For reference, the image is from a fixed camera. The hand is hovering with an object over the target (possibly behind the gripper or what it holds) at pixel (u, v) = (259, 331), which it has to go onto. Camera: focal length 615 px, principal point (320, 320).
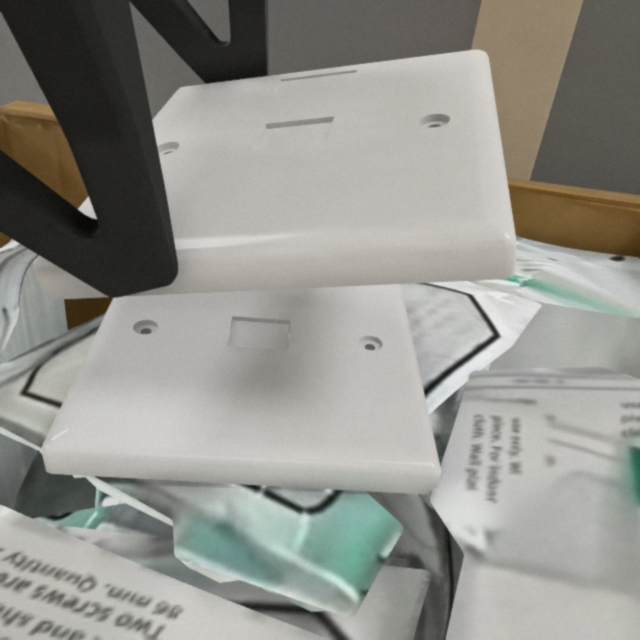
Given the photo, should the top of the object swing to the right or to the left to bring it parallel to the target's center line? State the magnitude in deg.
15° right

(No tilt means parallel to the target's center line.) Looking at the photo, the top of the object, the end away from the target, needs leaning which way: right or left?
right

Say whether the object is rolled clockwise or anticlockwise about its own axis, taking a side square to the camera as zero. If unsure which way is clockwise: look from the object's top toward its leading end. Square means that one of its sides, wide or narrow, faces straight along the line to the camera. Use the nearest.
Clockwise

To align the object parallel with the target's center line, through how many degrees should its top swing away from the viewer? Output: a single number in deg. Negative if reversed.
+5

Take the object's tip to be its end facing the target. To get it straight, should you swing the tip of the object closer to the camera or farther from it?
closer

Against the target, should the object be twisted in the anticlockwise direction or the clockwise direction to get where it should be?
anticlockwise

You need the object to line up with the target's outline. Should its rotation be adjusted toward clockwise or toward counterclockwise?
It should be adjusted toward counterclockwise.

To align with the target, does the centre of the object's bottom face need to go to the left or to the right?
Left

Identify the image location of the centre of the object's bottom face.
(300, 171)

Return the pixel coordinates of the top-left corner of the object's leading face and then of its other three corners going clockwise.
(184, 113), (488, 78), (516, 278), (43, 300)

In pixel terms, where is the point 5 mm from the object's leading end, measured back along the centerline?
(296, 151)

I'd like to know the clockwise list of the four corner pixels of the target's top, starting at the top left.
(137, 247), (394, 265), (438, 455), (45, 434)

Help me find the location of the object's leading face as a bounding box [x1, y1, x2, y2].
[43, 78, 516, 300]

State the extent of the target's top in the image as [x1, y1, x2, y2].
[45, 247, 438, 455]

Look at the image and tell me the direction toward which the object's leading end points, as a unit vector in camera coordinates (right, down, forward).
[0.17, 0.75, 0.64]

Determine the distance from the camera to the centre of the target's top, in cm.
17.1 cm

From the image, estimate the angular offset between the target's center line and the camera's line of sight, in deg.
54

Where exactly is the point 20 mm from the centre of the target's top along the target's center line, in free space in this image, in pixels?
(261, 269)

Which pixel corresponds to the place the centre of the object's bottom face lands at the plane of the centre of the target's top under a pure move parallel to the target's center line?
(288, 335)

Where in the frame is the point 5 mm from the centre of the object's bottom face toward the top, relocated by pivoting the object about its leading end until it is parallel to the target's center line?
(302, 150)
